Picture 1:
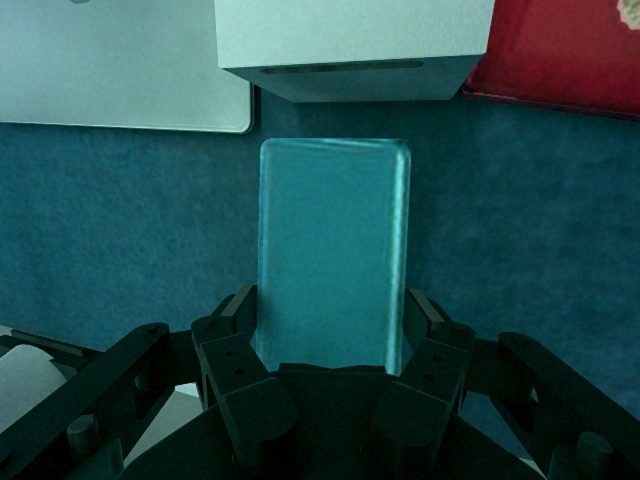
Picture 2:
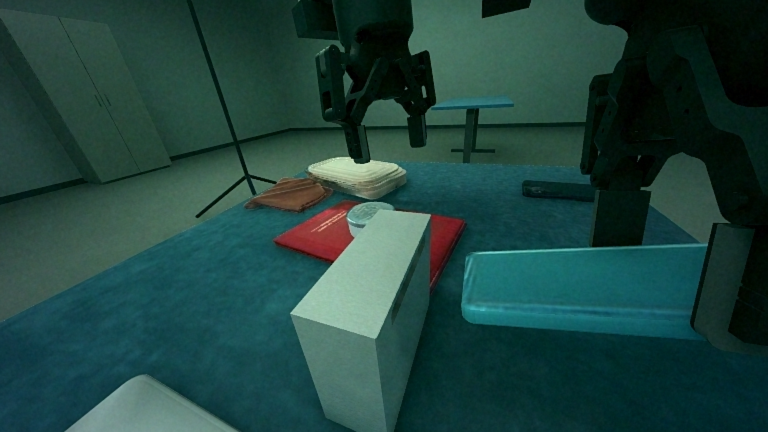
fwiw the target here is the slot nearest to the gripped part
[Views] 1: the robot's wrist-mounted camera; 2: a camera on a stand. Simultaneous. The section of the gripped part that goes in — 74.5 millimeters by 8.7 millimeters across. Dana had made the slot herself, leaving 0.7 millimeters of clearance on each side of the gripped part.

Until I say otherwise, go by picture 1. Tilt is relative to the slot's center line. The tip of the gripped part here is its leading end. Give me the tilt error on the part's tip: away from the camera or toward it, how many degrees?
Away from the camera, 12°

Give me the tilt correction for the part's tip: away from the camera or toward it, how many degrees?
Toward the camera, 12°

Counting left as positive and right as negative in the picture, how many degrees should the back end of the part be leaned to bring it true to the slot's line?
2°

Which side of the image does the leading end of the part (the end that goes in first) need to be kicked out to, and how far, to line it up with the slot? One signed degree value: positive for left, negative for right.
-2°
